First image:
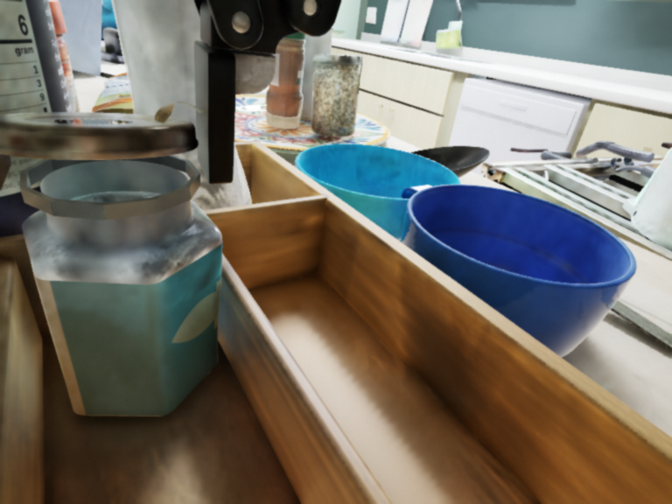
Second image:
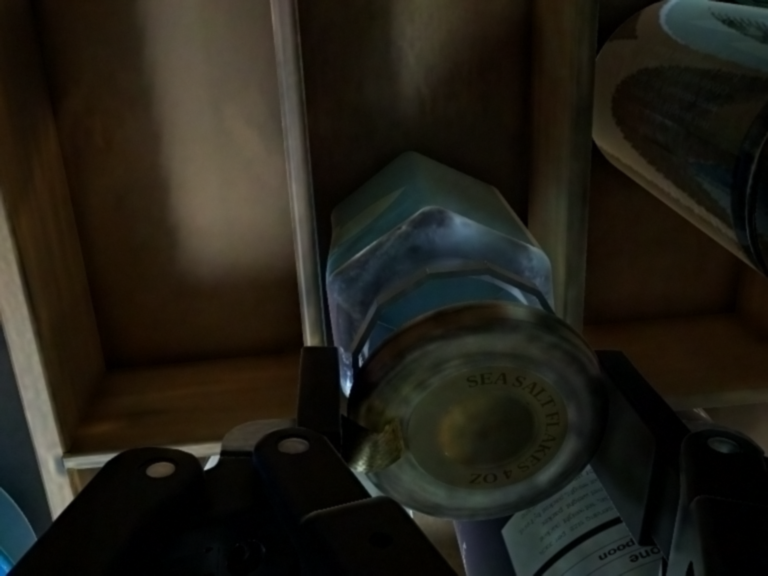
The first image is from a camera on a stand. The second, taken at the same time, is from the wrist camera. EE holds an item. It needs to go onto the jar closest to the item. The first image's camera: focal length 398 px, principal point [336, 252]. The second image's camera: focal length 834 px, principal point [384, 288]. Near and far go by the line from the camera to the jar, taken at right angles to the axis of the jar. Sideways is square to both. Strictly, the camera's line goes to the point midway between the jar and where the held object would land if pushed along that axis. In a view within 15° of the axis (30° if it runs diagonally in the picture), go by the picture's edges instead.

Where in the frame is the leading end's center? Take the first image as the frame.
[103, 145]
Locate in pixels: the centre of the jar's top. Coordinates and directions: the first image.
[116, 172]
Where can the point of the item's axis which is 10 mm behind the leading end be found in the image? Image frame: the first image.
[97, 107]
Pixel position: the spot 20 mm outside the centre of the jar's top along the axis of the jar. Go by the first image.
[103, 96]
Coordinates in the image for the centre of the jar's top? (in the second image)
[461, 371]
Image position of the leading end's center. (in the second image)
[475, 408]
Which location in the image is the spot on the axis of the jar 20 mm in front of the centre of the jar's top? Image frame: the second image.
[481, 424]
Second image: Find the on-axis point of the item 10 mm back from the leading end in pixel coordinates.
[484, 443]
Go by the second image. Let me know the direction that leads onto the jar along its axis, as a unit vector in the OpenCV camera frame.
[-0.09, -0.38, 0.92]
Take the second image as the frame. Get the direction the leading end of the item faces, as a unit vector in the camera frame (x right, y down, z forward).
[-0.07, -0.52, 0.85]
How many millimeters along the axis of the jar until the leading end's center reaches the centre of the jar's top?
6 mm
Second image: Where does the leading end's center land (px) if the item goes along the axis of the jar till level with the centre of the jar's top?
[469, 392]
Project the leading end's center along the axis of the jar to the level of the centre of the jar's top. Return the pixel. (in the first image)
[107, 166]
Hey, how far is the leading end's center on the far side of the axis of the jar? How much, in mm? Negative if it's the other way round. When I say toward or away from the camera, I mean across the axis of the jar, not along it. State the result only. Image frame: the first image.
5
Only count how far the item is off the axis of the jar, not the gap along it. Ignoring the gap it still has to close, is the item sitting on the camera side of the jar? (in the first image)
No
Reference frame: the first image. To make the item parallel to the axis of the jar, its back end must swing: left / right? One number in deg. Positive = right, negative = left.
-1
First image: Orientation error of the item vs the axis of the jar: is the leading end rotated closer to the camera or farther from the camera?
closer
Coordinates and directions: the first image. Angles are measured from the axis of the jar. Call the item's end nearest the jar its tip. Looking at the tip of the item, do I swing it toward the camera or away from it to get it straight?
Away
